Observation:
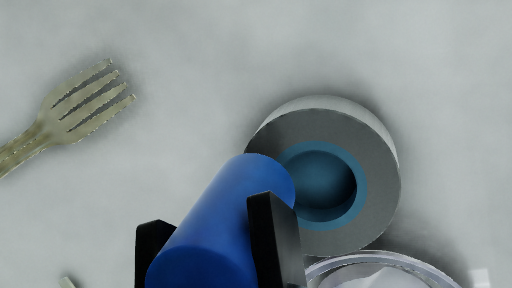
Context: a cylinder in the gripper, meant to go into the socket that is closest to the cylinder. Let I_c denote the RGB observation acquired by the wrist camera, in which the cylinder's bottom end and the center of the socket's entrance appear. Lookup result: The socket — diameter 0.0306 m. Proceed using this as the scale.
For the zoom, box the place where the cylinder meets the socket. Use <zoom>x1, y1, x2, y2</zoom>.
<zoom>130, 8, 410, 288</zoom>
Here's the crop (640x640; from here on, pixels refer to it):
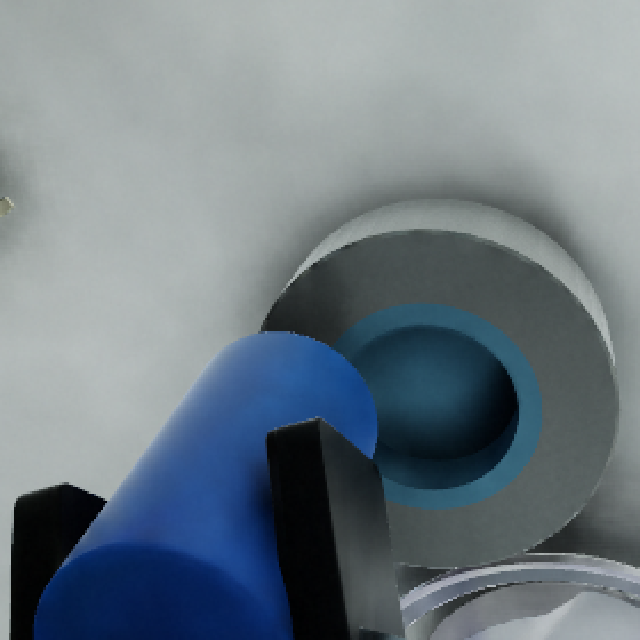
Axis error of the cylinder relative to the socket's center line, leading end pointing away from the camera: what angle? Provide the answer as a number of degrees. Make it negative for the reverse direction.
-1
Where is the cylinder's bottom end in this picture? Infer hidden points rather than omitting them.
(284, 418)
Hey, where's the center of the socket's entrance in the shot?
(426, 409)
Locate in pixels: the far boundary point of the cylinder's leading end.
(258, 494)
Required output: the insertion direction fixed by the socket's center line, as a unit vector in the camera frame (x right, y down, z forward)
[0.22, -0.33, 0.92]
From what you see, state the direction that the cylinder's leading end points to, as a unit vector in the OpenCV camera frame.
[0.22, -0.34, 0.91]
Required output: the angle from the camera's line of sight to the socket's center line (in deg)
25°
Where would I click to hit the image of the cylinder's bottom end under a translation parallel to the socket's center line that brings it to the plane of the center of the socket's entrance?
(305, 378)
